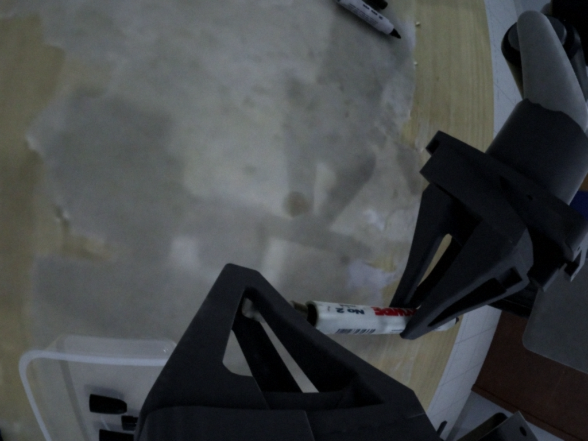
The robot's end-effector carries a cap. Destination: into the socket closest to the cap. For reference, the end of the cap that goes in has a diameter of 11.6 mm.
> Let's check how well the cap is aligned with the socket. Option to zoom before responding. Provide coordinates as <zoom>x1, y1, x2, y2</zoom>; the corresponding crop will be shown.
<zoom>220, 250, 330, 360</zoom>
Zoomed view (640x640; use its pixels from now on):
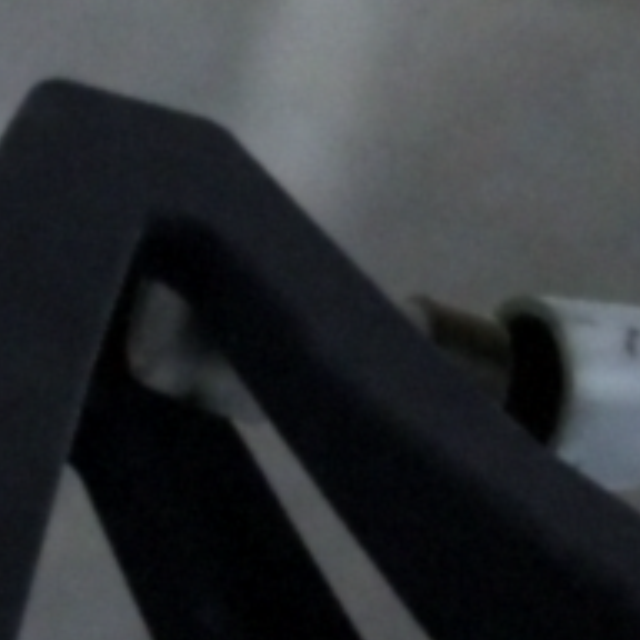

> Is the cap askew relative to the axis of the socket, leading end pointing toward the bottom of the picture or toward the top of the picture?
Down

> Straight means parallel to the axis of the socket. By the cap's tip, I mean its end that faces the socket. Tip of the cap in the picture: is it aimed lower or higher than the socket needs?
lower
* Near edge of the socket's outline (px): (562, 393)
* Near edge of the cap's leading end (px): (509, 393)
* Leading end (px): (471, 391)
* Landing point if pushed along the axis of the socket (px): (517, 395)
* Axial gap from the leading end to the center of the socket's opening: 0.40 cm
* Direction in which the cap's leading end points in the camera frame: [0.86, 0.39, 0.31]
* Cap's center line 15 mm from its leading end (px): (287, 333)
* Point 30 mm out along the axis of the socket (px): (136, 352)

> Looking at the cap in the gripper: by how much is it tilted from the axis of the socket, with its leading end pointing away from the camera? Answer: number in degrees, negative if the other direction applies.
-5.1

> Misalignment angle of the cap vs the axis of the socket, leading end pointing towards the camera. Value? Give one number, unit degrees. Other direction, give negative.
+5.1

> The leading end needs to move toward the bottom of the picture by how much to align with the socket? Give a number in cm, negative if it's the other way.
-0.04
